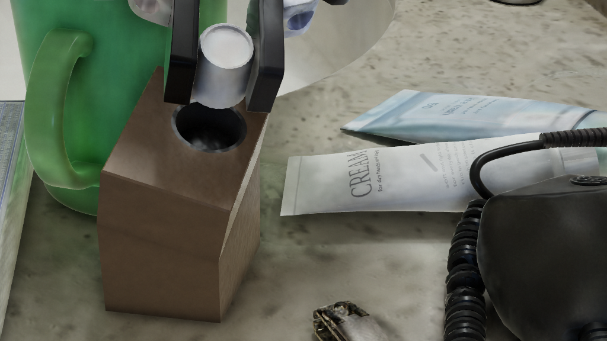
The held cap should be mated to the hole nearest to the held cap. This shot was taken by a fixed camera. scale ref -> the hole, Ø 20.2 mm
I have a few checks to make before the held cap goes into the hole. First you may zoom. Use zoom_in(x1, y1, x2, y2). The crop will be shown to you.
zoom_in(110, 10, 290, 190)
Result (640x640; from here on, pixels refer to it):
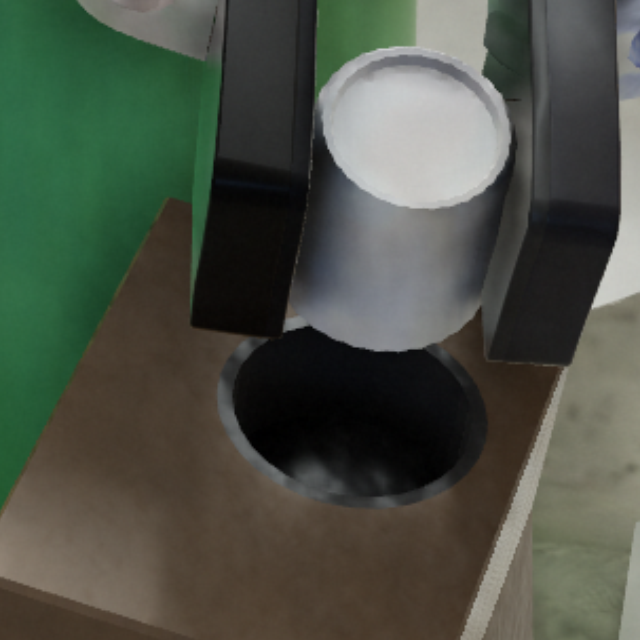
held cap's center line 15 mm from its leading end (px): (406, 157)
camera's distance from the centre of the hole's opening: 28.9 cm
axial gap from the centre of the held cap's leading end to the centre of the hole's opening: 18.1 mm
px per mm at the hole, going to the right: 12.0
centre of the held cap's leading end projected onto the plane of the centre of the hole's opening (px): (349, 409)
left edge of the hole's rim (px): (233, 384)
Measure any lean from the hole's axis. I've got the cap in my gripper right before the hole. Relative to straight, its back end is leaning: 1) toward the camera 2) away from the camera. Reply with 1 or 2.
1
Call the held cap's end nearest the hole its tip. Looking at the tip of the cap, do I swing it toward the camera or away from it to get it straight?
Toward
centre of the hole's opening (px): (353, 408)
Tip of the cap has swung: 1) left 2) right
1
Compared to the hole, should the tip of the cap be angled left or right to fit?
Right.
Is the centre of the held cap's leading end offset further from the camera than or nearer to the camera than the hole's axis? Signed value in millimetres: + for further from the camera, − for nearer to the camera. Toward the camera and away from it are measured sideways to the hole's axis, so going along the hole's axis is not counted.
-0.2
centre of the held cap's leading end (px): (379, 255)
